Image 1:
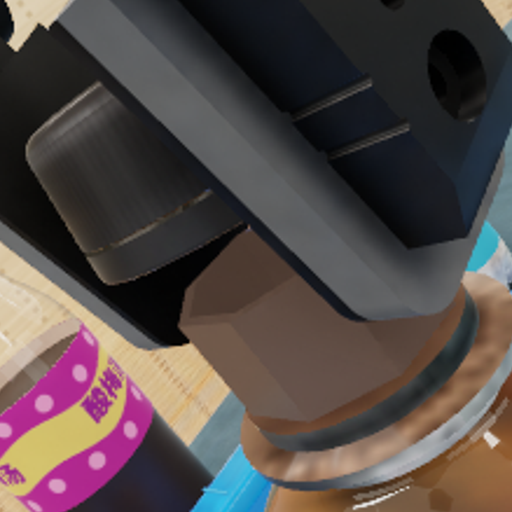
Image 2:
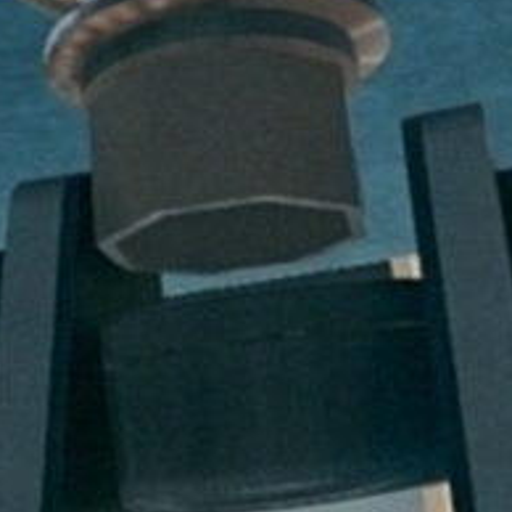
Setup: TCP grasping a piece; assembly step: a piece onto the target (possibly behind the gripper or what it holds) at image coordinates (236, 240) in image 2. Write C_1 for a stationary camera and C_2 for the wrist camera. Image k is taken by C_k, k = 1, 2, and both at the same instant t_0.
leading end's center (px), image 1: (224, 204)
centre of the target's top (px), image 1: (271, 248)
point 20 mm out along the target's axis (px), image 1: (150, 90)
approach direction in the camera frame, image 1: [0.64, 0.73, 0.25]
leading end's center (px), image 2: (271, 306)
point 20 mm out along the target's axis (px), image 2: (259, 471)
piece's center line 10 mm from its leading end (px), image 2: (286, 423)
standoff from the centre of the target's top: 6.2 mm
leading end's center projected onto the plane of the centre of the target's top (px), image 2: (264, 237)
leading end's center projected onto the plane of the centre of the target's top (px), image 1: (259, 249)

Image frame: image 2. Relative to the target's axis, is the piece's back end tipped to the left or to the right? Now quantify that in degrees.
1° right

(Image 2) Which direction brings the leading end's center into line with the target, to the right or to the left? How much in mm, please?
2.5 mm left

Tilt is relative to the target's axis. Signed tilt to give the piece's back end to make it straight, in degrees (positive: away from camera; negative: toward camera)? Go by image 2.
-7°

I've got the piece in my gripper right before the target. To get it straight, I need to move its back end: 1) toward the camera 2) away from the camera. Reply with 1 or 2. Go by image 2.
1

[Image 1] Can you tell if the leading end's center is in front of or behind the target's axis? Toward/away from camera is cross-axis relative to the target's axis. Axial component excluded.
behind
